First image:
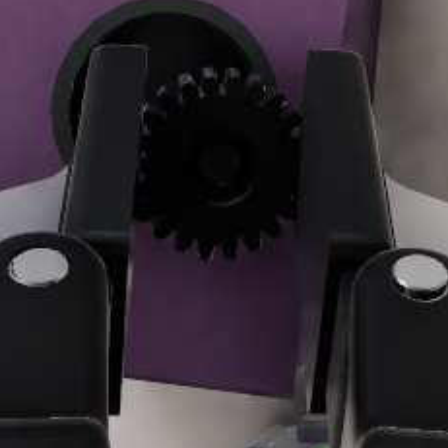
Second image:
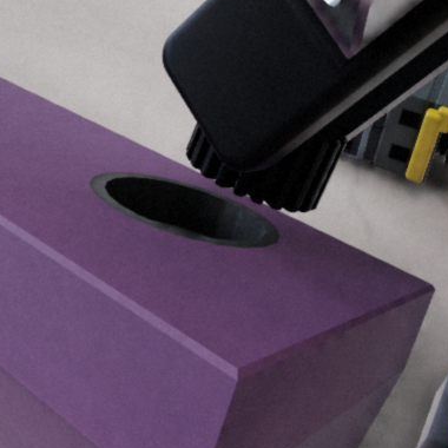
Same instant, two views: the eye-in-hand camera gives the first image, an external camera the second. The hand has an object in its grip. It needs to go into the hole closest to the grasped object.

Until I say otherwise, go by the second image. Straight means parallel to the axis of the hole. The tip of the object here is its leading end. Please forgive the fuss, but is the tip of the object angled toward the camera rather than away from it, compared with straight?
No
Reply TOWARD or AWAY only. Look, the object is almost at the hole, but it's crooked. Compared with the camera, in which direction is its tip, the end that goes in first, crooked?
AWAY
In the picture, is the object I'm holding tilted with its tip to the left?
Yes
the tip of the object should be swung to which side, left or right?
right
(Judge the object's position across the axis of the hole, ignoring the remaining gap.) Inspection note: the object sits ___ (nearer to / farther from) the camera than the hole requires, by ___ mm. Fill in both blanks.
Farther from, 3.0 mm
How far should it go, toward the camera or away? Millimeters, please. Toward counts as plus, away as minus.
+3.0 mm
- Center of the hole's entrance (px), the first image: (166, 108)
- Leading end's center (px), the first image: (217, 155)
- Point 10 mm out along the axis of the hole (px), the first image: (170, 105)
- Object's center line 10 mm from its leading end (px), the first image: (220, 164)
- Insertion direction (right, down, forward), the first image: [-0.16, 0.17, 0.97]
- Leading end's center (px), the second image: (251, 179)
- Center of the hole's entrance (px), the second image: (187, 206)
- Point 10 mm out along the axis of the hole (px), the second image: (207, 143)
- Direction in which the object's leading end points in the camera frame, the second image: [-0.39, 0.89, 0.25]
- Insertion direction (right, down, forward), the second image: [-0.31, 0.93, 0.17]
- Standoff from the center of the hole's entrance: 6.4 mm
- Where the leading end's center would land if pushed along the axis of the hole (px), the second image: (238, 217)
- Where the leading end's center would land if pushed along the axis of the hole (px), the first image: (213, 155)
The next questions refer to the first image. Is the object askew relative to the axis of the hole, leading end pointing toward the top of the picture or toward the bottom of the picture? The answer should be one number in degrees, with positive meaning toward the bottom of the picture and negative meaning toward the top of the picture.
-6.5
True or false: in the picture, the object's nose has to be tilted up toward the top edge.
False
